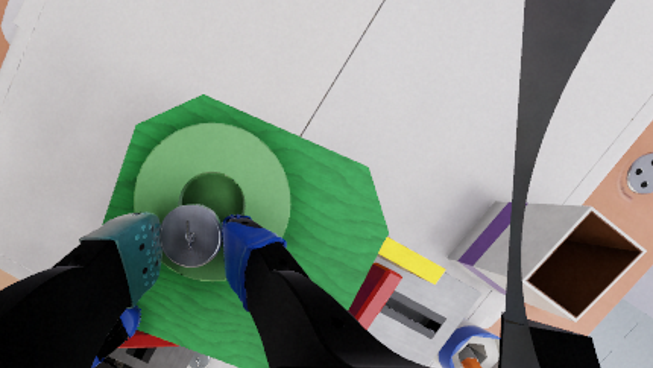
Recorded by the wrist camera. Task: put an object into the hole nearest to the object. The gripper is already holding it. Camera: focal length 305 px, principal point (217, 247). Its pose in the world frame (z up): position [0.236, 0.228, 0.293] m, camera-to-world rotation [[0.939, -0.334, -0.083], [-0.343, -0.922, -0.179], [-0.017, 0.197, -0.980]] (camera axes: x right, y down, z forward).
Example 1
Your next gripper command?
Shift the object 7.5 mm right and 11.0 mm up in the image. Then guide it straight in.
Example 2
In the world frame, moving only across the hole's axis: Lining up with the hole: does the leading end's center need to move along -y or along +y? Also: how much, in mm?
7.8 mm +y
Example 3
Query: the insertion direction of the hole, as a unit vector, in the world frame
[0.00, 0.00, -1.00]
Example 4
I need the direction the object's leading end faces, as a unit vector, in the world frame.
[0.00, -0.03, -1.00]
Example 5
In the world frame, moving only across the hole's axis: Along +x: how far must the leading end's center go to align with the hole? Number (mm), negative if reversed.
+10.8
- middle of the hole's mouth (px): (211, 206)
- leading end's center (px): (194, 232)
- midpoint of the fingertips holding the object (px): (193, 227)
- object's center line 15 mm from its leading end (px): (190, 237)
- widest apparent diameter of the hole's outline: 68 px
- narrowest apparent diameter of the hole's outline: 67 px
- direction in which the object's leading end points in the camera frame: [0.03, -0.17, 0.98]
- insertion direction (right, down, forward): [0.02, -0.20, 0.98]
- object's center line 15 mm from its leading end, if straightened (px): (190, 238)
